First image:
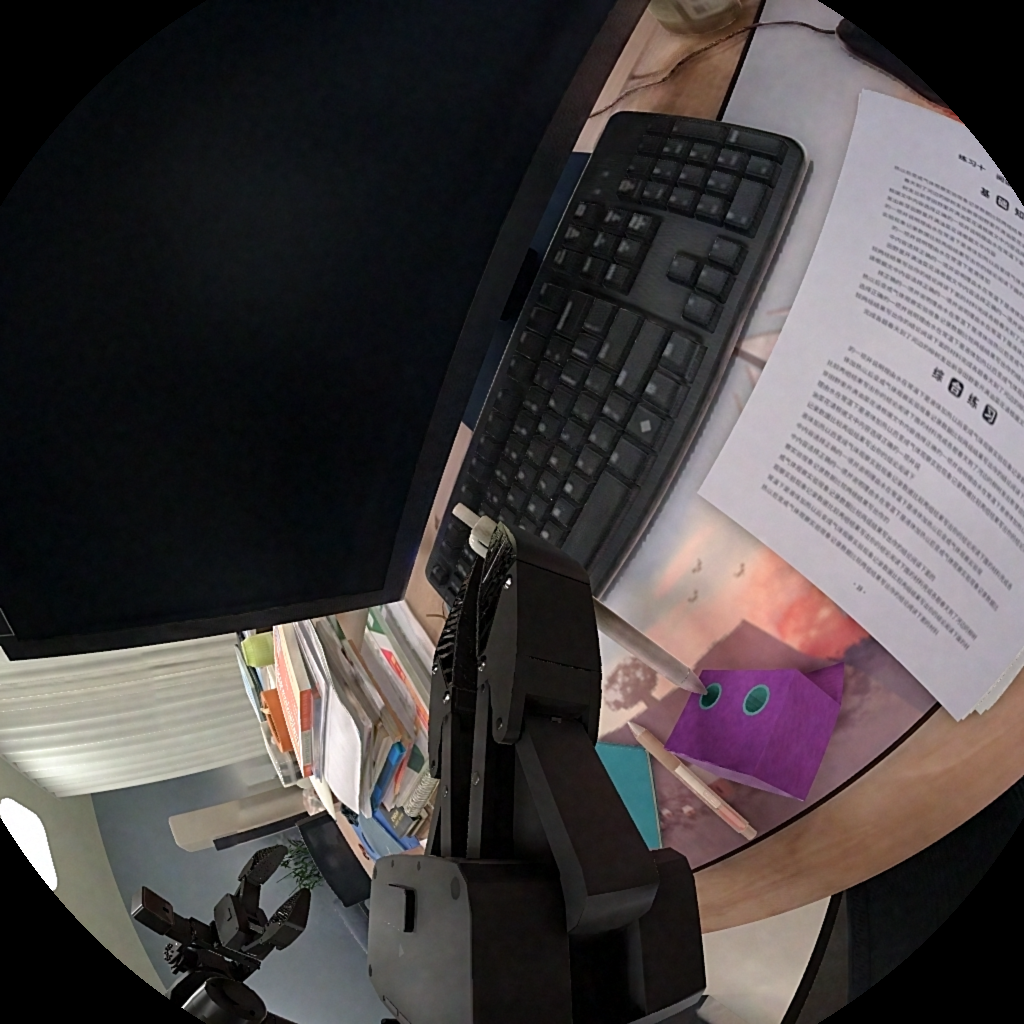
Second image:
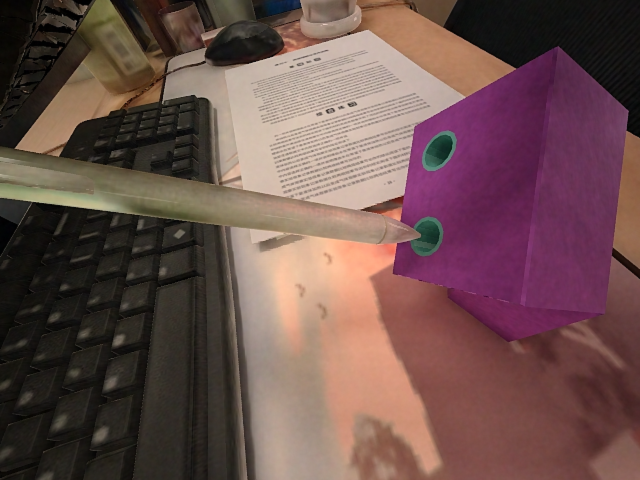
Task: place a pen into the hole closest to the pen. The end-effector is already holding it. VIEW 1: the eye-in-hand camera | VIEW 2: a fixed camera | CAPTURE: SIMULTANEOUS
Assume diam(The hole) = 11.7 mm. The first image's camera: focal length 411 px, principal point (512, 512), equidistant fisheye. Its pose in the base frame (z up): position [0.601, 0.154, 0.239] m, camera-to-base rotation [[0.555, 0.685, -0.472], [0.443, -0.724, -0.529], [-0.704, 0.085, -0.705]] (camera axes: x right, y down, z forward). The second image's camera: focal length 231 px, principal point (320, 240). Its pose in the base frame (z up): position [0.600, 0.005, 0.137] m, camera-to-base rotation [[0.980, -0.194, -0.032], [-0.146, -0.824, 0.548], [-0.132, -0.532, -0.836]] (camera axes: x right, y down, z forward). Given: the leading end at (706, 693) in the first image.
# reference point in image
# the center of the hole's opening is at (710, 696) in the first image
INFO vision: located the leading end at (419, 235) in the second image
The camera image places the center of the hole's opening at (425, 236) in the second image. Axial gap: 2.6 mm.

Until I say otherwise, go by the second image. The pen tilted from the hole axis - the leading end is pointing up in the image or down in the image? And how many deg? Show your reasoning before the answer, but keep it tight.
Leading end at (419, 235)
50 mm back along its center line: (279, 214)
If it were straight, that would be at (282, 204)
The difference has a component of 10.4 px down in the image
At about 3.63 px/mm, that's 10.4 / 3.63 = 2.9 mm
Its tail end leans asin(2.9 / 50) = 3° that way, so its leading end points up in the image
Final answer: up, 3°

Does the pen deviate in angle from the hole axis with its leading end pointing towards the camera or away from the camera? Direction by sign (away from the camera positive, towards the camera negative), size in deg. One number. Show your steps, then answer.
If it were straight, the pen would be seen about 45° from end-on
It's seen about 47° from end-on
Its tail end leans 47 - 45 = 2° away from the camera, so its leading end points towards the camera
Final answer: -2
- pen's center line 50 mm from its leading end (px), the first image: (630, 638)
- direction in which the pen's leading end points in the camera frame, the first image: [0.80, 0.60, -0.07]
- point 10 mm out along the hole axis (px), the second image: (403, 231)
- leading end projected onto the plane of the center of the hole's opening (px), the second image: (425, 236)
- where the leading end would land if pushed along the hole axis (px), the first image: (710, 695)
